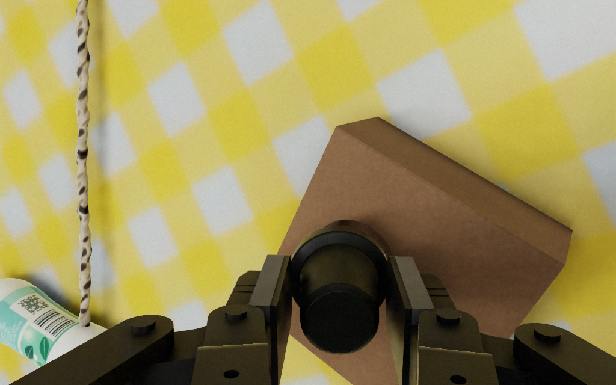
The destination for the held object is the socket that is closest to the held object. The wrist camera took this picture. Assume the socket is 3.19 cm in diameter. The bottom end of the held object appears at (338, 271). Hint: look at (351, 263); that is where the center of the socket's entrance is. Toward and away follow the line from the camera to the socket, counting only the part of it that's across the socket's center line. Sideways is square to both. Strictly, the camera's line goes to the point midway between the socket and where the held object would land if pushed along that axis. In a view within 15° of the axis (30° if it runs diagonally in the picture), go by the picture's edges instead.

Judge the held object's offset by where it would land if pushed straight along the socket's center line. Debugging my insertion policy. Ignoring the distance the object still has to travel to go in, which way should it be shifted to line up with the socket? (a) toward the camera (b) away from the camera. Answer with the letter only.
b

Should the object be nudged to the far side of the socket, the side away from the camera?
Yes

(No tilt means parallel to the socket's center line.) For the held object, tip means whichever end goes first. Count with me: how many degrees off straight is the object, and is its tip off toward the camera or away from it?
19 degrees, away from the camera.

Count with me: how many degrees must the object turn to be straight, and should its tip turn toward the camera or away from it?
19 degrees, toward the camera.
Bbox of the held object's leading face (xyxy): [290, 224, 388, 315]
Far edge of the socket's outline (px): (321, 286)
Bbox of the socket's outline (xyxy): [311, 219, 394, 306]
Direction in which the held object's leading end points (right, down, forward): [0.05, -0.25, 0.97]
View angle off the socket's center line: 32 degrees
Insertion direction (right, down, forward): [0.49, -0.21, 0.85]
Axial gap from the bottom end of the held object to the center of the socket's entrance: 18.8 mm
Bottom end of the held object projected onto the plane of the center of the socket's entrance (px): (362, 252)
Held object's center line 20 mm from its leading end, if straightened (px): (308, 294)
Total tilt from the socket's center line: 26 degrees
